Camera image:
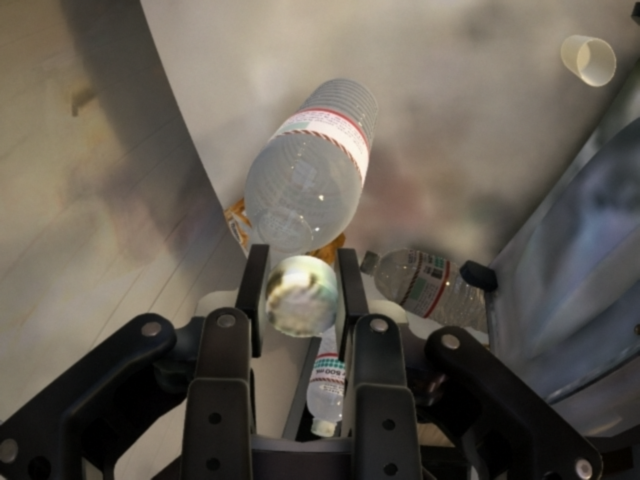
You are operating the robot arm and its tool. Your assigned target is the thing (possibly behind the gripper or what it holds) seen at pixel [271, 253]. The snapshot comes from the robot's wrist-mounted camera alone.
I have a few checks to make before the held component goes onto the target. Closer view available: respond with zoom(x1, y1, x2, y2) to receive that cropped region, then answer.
zoom(180, 170, 420, 410)
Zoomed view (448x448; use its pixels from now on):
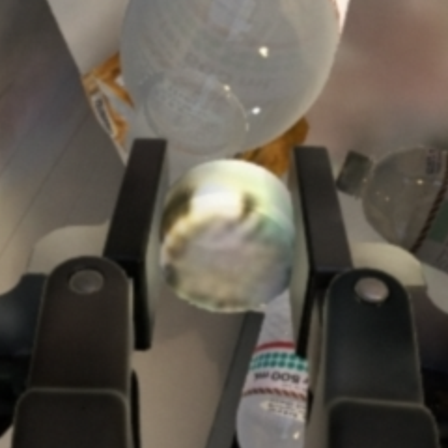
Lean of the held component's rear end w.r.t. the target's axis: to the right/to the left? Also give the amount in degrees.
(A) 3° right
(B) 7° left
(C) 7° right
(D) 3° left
C
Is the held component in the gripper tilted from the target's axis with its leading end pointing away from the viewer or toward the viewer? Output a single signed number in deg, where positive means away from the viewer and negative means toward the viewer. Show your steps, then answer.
If it were straight, the held component would be seen about 54° from end-on
It's seen about 32° from end-on
Its rear end leans 54 - 32 = 22° toward the viewer, so its leading end points away from the viewer
=> +22
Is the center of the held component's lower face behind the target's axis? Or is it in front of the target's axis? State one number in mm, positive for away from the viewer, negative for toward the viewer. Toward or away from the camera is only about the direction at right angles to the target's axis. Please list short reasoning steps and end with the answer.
Leading end at (228, 220), target at (171, 155)
Gap along the axis ≈ 19.9 mm
Pushed straight on, it lands at (252, 151)
Its miss has a component of 34.6 px toward the viewer
Scale that way ≈ 2.91 px/mm
Offset = 34.6 / 2.91 = 11.9 mm
=> -11.9
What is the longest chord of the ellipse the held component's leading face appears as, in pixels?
135 px
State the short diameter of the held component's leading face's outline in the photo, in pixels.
113 px
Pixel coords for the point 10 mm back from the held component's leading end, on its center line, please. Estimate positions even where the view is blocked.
(227, 248)
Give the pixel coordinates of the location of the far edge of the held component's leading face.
(208, 271)
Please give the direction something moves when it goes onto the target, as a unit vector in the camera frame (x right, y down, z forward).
[0.23, -0.66, 0.71]
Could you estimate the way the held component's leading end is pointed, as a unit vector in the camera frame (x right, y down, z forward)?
[-0.03, -0.40, 0.91]
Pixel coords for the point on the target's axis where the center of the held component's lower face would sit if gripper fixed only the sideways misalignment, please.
(141, 218)
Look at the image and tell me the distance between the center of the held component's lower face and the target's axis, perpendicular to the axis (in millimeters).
20.6 mm
